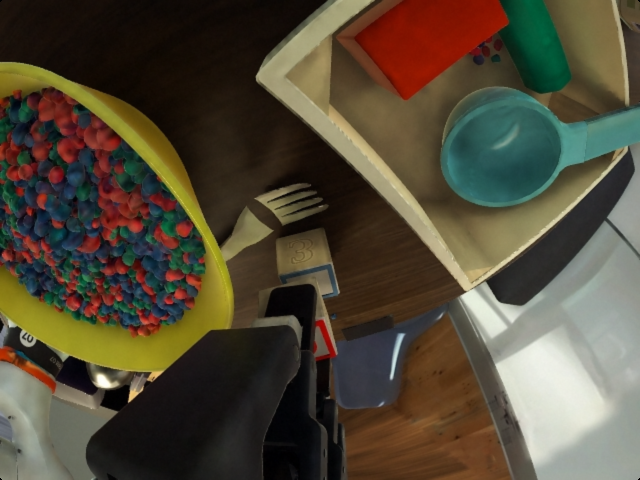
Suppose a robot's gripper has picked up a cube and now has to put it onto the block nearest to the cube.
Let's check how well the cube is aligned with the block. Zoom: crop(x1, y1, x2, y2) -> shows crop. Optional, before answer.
crop(200, 180, 370, 350)
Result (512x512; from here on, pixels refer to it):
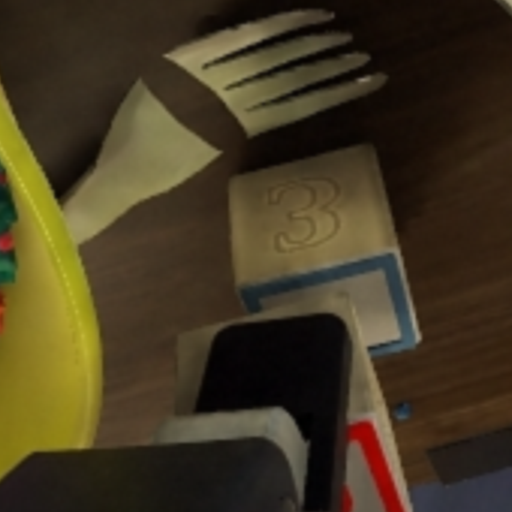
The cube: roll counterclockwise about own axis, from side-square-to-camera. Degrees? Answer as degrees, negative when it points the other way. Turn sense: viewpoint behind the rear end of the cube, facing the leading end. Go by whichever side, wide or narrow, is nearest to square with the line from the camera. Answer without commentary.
+12
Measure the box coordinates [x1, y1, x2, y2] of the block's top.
[236, 255, 419, 379]
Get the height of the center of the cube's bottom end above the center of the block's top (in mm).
10
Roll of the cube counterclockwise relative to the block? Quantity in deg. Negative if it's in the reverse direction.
+1
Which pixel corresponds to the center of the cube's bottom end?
(285, 371)
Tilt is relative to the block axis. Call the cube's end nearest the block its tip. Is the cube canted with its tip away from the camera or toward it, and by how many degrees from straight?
Tip away from the camera, 12°
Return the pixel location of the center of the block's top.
(333, 322)
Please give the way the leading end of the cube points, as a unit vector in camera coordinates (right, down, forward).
[-0.15, -0.50, 0.85]
